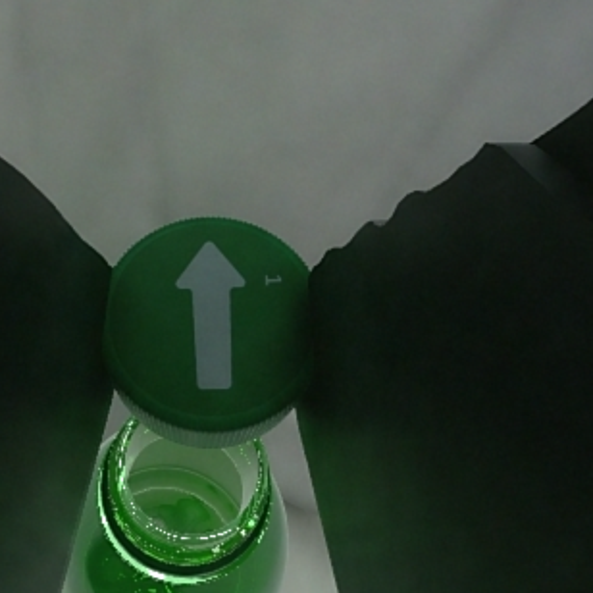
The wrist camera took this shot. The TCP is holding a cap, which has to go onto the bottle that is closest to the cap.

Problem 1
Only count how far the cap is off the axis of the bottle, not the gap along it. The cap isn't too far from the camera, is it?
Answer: Yes, it is.
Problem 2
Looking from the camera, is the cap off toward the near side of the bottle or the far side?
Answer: Far side
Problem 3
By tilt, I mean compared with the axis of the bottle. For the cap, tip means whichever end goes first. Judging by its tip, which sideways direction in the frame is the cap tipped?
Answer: Right
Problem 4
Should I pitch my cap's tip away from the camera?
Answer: No.
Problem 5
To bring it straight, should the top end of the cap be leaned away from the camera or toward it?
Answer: Lean it 10 degrees away from the camera.
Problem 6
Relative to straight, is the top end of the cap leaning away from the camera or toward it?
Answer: It leans 10 degrees toward the camera.
